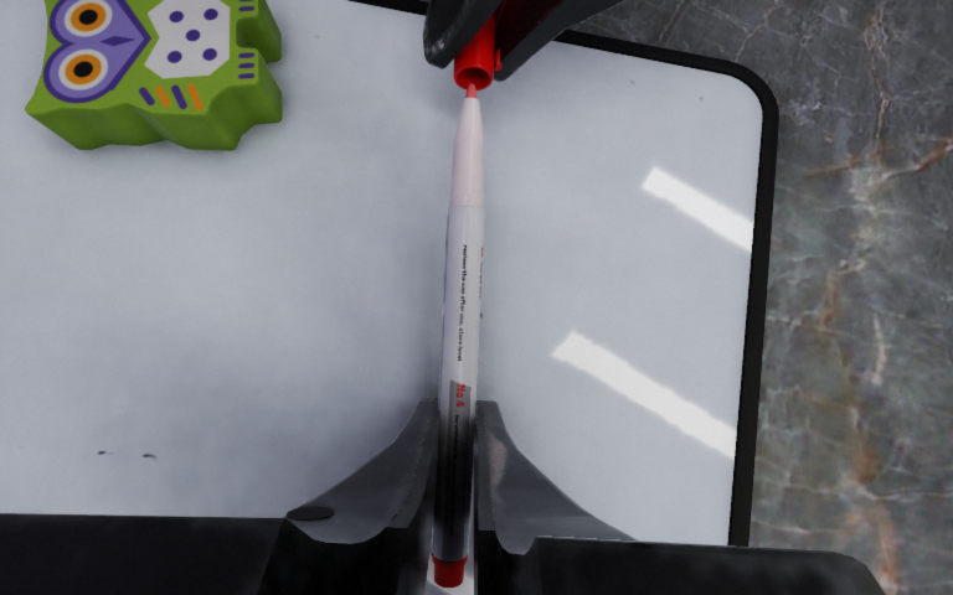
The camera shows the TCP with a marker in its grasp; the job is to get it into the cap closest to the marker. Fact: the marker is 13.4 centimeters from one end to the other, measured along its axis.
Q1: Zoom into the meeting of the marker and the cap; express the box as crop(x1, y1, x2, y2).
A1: crop(400, 70, 550, 220)
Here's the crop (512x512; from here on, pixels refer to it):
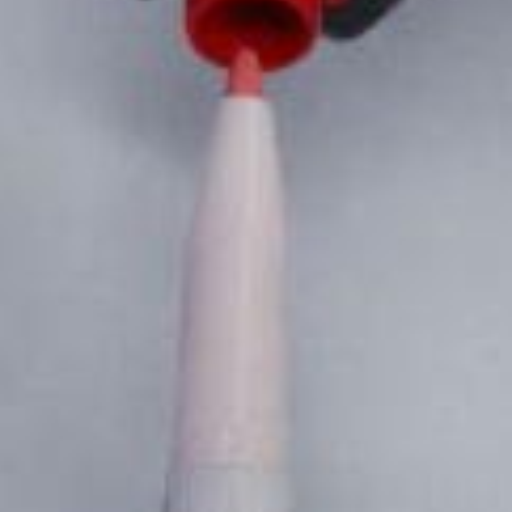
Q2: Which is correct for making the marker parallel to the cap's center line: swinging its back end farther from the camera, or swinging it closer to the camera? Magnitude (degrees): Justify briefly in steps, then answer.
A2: If it were straight, the marker would be seen about 54° from end-on
It's seen about 69° from end-on
Its back end leans 69 - 54 = 15° farther from the camera, so its leading end points closer to the camera
Answer: closer, 15°
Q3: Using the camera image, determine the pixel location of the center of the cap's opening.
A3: (251, 31)
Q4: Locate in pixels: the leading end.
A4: (247, 50)
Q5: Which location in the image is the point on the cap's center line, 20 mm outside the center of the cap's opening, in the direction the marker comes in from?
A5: (245, 265)
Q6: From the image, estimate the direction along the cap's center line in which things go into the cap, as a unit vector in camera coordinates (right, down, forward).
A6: [0.02, -0.97, 0.23]
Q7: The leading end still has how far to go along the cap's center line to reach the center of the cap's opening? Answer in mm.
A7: 1.6 mm
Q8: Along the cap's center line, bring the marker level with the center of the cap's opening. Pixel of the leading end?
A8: (247, 32)
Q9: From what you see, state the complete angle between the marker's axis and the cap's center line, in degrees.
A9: 15°
